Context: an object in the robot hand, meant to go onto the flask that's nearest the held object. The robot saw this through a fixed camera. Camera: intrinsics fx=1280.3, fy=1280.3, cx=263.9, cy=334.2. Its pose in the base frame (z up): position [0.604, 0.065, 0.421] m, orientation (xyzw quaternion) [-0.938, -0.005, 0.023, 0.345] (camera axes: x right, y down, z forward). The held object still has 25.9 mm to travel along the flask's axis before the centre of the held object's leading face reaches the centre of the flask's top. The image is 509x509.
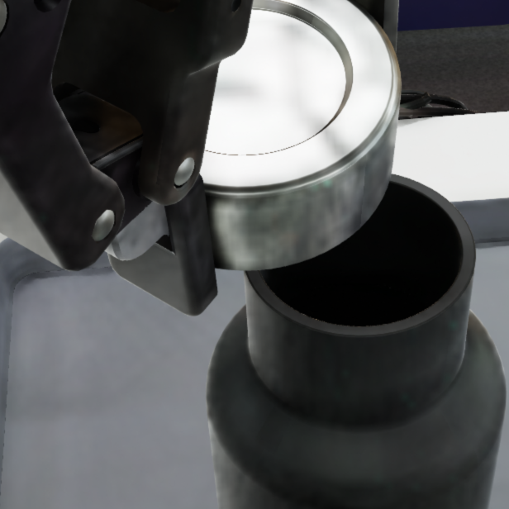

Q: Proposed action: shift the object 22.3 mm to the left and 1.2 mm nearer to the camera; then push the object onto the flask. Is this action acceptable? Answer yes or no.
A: No. That move goes the wrong way. Swing the object's top 8 degrees further from the camera, pivoting on its lower end. Shift the object 22.3 mm to the right and 1.2 mm nearer to the camera. Then slide it straight on.
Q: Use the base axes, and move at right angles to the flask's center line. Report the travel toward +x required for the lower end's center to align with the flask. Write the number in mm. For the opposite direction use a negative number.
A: 22.3
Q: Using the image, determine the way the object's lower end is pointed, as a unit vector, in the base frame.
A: [-0.03, 0.13, -0.99]
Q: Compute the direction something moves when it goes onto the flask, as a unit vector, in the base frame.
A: [0.00, 0.00, -1.00]
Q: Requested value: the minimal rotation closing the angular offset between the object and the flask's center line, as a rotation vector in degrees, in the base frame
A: [-8, -2, 0]
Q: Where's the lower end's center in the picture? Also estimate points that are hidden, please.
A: (247, 154)
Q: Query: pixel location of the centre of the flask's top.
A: (358, 247)
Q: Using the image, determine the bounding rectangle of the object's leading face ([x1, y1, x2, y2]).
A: [102, 49, 392, 272]
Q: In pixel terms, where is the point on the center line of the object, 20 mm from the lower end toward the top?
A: (244, 82)
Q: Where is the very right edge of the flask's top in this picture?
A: (476, 245)
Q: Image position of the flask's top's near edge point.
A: (363, 337)
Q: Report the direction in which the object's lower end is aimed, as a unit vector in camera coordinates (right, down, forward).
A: [0.01, 0.54, 0.84]
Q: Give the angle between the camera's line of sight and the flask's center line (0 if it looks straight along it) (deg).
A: 44 degrees
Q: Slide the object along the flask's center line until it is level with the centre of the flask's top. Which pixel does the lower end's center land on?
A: (253, 246)
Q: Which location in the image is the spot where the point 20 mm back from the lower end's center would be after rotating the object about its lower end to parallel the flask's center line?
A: (242, 73)
